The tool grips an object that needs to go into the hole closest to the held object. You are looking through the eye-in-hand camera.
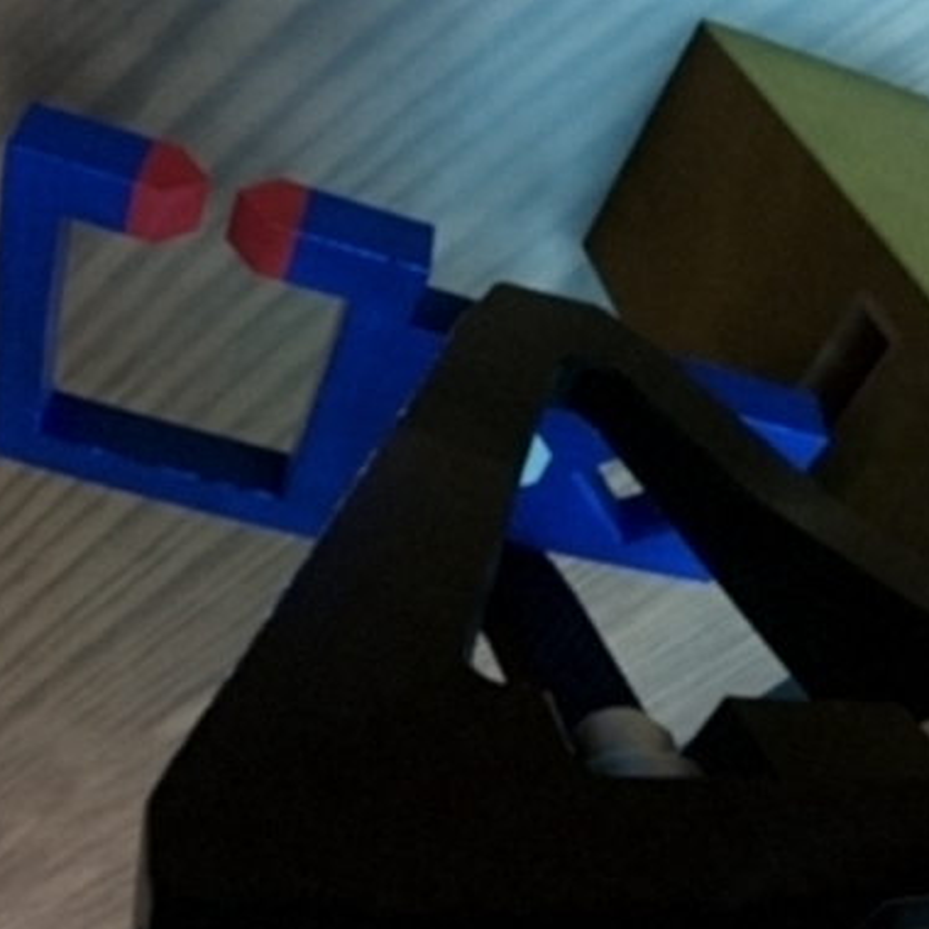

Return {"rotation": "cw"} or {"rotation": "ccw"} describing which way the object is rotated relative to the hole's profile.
{"rotation": "cw"}

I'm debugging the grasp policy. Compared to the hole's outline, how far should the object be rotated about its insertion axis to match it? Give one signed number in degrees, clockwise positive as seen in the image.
-6°

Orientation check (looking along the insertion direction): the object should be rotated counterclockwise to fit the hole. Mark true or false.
True

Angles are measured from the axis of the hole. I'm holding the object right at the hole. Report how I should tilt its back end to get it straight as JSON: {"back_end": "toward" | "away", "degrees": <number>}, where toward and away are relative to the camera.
{"back_end": "toward", "degrees": 11}

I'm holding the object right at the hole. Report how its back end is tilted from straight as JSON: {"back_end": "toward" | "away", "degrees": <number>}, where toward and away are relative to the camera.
{"back_end": "away", "degrees": 11}

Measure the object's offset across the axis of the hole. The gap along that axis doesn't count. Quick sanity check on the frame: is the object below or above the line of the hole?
Below

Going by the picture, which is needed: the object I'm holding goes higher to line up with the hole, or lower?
higher

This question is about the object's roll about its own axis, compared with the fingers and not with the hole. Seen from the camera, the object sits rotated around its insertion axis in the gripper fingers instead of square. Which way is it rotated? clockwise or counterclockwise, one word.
clockwise

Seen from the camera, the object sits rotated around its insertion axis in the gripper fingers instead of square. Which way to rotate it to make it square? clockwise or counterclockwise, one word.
counterclockwise

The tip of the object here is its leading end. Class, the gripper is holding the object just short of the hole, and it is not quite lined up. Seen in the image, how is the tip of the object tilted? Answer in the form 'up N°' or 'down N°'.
down 10°
